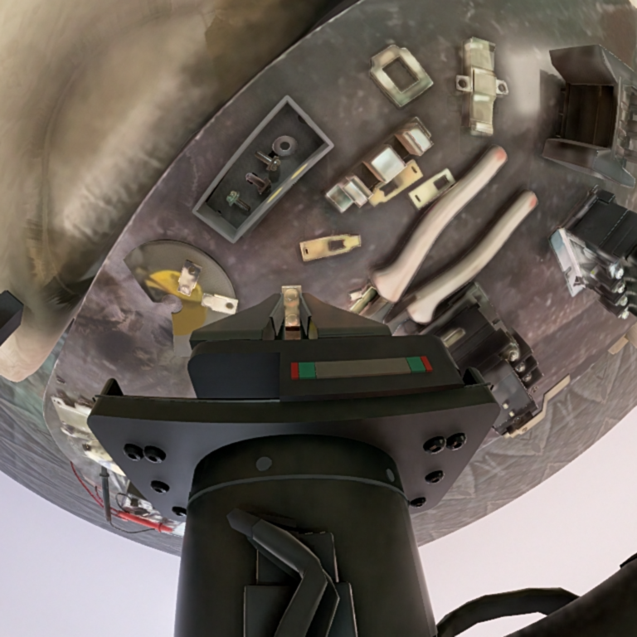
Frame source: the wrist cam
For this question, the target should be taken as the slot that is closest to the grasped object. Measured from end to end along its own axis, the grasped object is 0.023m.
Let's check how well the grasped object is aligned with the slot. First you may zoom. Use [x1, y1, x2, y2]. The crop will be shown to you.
[240, 270, 340, 370]
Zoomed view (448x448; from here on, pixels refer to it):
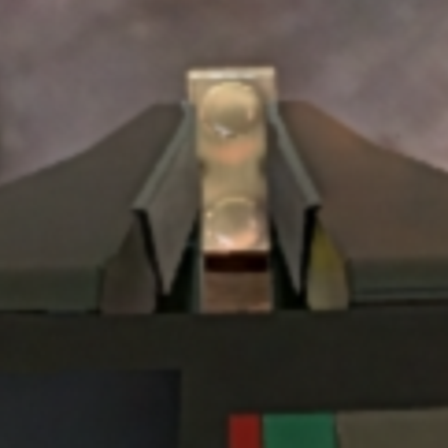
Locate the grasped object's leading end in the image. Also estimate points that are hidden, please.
(236, 249)
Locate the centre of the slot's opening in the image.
(236, 264)
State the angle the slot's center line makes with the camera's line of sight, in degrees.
55 deg
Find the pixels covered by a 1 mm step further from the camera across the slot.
4.6
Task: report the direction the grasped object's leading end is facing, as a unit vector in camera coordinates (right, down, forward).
[-0.02, 0.84, 0.55]
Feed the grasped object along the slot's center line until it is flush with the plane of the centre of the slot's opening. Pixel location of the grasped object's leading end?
(236, 289)
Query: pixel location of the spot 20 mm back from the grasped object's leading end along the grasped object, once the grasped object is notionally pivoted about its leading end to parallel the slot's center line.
(237, 100)
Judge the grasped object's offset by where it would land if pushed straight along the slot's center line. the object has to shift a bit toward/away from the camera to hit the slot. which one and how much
away, 5.3 mm
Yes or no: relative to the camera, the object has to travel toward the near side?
No
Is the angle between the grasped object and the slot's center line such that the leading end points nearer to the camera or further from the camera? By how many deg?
Further, 1 deg
